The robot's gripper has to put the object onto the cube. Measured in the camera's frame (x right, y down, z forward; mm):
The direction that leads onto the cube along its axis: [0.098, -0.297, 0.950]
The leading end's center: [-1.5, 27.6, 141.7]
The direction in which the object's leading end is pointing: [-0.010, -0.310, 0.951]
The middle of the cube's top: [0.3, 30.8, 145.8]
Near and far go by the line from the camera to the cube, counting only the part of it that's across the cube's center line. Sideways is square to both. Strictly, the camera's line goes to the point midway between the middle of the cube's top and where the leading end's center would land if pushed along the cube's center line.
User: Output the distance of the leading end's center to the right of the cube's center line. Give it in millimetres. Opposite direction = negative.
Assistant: -2

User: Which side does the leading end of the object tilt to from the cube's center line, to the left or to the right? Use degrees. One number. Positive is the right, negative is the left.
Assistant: -6

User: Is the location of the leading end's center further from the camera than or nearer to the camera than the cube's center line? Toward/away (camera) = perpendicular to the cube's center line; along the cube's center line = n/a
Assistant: Nearer
